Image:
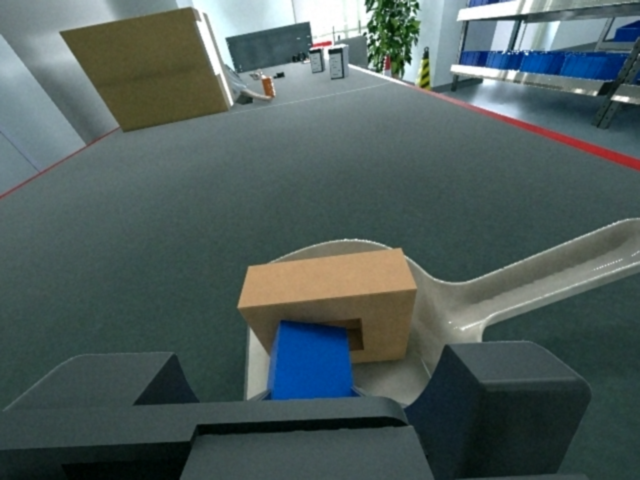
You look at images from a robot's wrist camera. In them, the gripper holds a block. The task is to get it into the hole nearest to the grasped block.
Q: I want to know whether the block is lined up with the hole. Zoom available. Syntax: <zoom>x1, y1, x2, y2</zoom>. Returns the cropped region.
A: <zoom>170, 240, 390, 460</zoom>
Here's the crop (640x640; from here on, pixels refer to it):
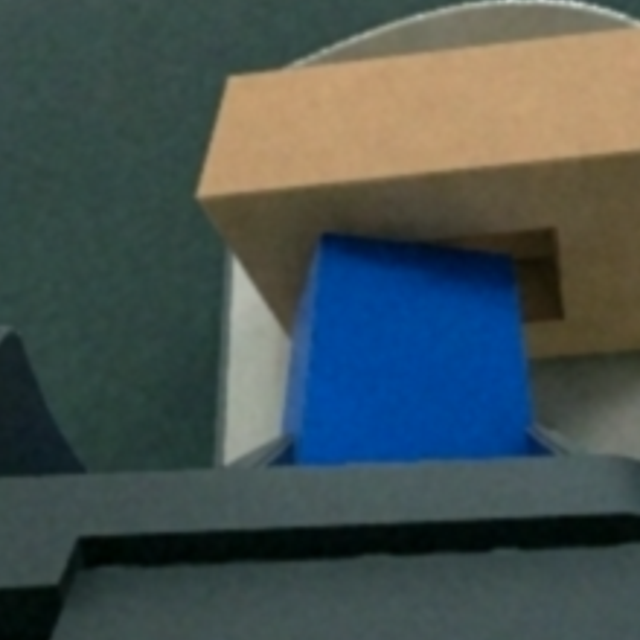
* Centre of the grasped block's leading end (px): (397, 290)
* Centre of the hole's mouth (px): (468, 285)
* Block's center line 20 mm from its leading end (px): (396, 377)
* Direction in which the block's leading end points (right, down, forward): [-0.03, -0.65, 0.76]
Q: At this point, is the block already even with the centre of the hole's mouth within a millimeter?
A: Yes
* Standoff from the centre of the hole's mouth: 0.8 mm
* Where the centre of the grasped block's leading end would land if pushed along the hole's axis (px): (397, 287)
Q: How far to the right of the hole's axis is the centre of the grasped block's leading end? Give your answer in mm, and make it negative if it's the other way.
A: -17.3
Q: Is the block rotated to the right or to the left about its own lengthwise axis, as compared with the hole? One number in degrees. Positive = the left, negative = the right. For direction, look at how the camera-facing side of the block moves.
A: -23.9
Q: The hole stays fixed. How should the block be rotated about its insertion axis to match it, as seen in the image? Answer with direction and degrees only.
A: counterclockwise 23.9 degrees
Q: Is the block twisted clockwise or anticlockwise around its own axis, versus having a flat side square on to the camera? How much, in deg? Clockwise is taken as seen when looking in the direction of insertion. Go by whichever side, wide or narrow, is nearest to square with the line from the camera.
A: 13.1° clockwise
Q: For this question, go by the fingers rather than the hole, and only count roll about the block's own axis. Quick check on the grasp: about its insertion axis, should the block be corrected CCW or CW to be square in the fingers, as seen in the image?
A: CCW
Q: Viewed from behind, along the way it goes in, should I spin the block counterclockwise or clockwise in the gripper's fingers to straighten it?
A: counterclockwise
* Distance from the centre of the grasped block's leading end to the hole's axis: 17.3 mm
